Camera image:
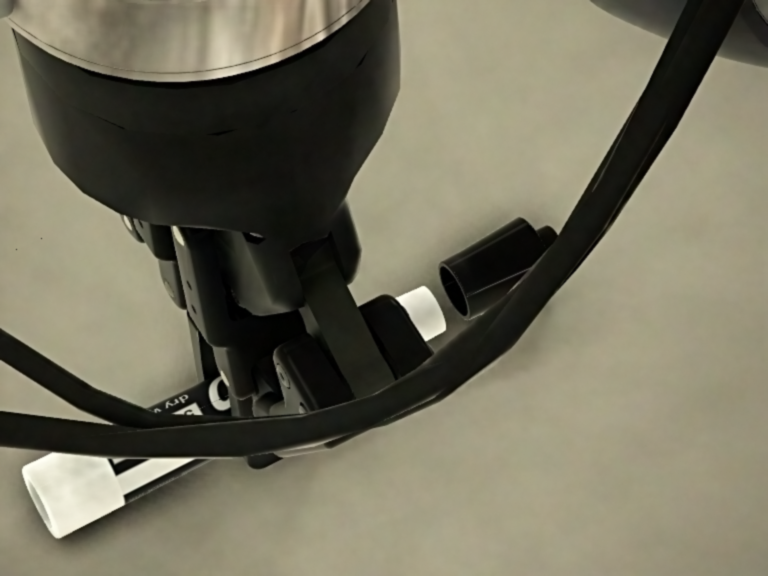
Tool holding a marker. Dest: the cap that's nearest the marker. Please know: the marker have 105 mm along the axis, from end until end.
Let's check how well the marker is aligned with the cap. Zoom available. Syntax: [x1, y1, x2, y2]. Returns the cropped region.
[410, 260, 510, 360]
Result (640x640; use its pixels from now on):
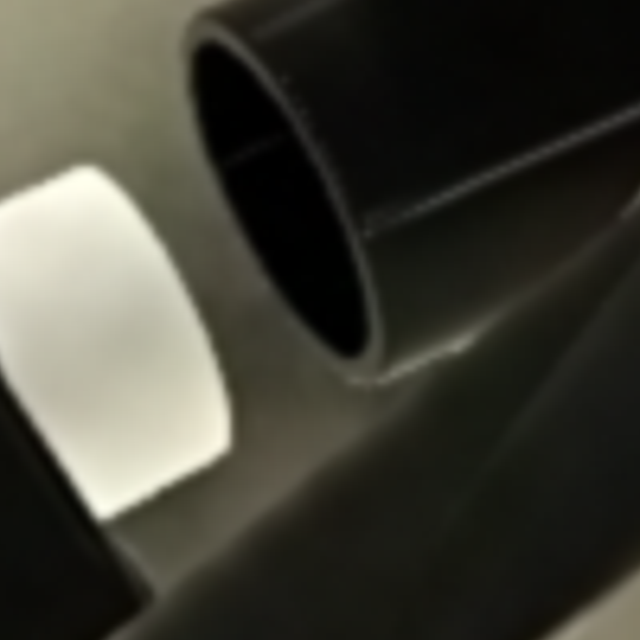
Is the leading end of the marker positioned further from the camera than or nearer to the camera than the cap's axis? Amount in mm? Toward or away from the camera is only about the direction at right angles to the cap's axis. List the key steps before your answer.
Leading end at (150, 311), cap at (280, 199)
Gap along the axis ≈ 6.3 mm
Pushed straight in, it lands at (294, 240)
Its miss has a component of 5.8 px further from the camera
Scale that way ≈ 7.15 px/mm
Offset = 5.8 / 7.15 = 0.8 mm
Answer: further, 0.8 mm
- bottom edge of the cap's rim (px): (359, 358)
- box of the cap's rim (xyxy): [192, 40, 370, 358]
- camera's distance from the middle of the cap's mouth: 72.2 cm
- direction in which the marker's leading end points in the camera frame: [0.87, -0.43, 0.25]
